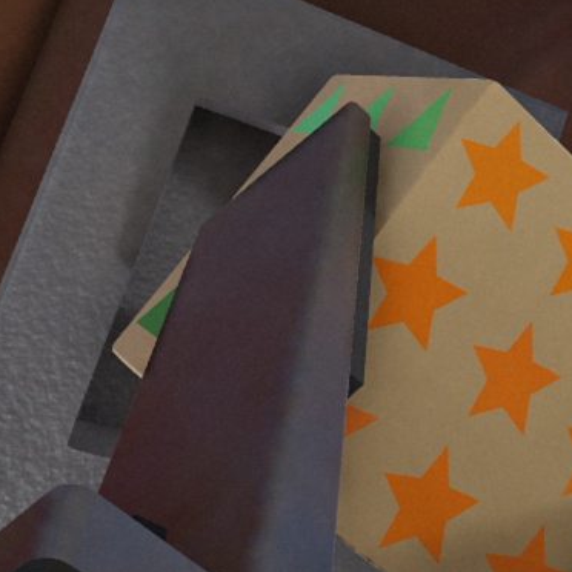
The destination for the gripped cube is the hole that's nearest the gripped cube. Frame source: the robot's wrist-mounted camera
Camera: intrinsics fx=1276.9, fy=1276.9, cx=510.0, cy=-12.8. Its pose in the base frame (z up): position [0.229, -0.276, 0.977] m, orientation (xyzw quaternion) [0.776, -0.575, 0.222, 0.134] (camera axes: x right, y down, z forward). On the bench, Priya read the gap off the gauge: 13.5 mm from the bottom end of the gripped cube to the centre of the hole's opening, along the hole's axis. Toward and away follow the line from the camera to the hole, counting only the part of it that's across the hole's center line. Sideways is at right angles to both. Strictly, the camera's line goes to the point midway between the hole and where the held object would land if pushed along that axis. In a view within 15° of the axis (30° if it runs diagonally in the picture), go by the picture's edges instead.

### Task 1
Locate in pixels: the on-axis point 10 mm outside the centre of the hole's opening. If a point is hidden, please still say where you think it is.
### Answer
x=315, y=323
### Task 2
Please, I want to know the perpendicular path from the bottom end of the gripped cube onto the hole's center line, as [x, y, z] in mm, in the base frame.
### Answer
[-4.1, 3.2, 0.0]
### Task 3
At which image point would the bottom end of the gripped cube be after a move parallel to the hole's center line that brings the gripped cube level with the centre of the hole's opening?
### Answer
x=317, y=293
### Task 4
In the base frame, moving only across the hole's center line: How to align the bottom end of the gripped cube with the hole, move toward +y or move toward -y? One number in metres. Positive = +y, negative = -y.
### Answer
0.0032
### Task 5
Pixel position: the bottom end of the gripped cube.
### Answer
x=347, y=306
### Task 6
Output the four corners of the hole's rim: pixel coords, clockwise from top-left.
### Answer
x=198, y=95, x=486, y=200, x=384, y=518, x=64, y=448
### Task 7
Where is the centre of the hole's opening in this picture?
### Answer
x=294, y=313
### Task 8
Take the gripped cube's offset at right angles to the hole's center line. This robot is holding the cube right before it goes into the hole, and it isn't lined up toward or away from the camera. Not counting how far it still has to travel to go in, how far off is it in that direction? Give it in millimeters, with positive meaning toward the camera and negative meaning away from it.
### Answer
-2.3 mm
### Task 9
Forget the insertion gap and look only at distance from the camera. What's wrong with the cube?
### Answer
Too far from the camera.
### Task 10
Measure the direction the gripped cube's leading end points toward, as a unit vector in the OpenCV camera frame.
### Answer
[-0.49, 0.05, 0.87]
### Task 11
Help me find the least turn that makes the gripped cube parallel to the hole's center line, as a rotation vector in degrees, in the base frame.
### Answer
[0, 0, 0]
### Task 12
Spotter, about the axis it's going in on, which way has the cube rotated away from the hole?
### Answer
Clockwise
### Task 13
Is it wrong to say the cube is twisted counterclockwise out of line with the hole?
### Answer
Yes
